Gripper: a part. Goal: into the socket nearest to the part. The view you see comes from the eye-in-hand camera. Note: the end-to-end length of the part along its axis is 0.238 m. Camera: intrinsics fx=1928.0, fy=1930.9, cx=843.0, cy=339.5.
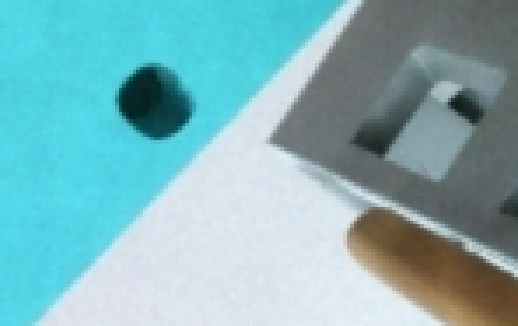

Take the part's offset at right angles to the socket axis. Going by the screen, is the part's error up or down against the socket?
The error is down on the screen.

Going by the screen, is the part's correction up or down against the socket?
The correction is up on the screen.

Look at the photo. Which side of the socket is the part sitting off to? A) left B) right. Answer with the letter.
B

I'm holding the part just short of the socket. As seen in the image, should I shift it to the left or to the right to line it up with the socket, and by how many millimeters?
To the left, 2.1 mm
